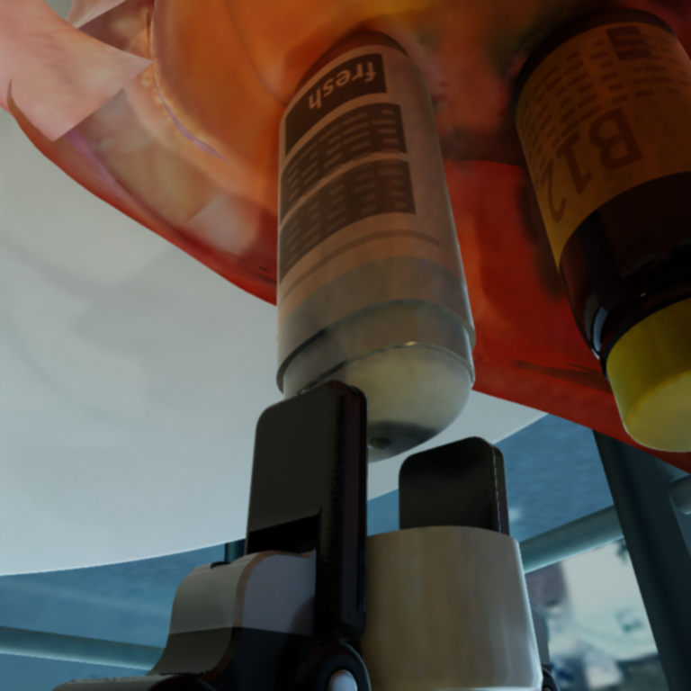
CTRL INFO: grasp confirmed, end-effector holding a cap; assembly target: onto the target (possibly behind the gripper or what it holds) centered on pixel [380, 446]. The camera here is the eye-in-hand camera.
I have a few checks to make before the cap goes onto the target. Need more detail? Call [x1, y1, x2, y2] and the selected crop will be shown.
[180, 311, 560, 691]
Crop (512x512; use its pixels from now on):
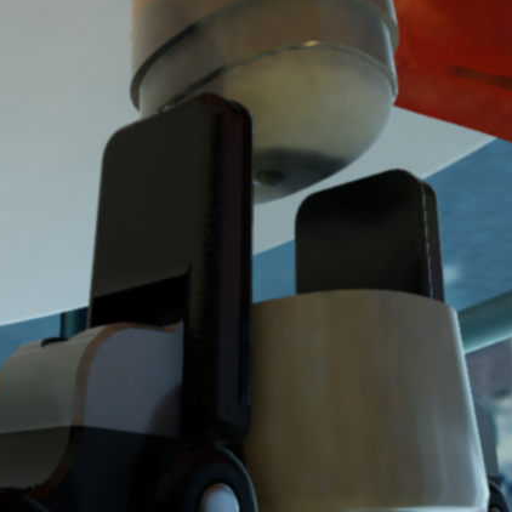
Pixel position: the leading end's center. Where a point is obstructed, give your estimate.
(280, 341)
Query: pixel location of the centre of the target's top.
(270, 181)
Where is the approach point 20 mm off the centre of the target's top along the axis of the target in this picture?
(283, 321)
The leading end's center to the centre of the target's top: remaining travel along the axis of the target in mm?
23.8 mm
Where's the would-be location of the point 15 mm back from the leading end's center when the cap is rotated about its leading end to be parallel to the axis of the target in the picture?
(292, 473)
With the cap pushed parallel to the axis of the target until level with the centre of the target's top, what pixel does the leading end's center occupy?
(265, 169)
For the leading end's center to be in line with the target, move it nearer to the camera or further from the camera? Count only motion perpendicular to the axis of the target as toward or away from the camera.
Further
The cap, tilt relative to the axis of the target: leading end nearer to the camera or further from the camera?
Nearer
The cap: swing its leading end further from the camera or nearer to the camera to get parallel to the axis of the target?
Further
